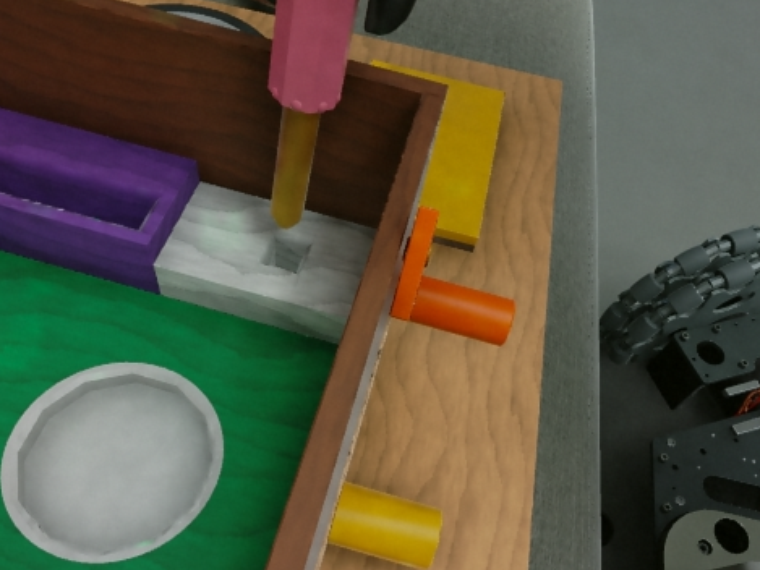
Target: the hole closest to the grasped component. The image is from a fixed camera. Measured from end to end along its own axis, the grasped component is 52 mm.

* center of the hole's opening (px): (285, 252)
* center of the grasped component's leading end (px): (284, 224)
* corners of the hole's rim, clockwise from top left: (273, 232), (310, 242), (298, 272), (260, 261)
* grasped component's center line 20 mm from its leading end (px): (297, 140)
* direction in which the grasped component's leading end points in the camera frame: [-0.20, 0.58, 0.79]
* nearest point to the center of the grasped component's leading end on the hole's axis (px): (286, 223)
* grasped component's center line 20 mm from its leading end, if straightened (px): (285, 145)
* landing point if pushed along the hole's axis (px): (284, 252)

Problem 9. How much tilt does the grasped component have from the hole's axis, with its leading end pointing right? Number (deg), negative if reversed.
-6

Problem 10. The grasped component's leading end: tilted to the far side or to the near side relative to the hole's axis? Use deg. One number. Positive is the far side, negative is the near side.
-5

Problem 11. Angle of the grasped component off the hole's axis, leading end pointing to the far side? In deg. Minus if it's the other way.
-5
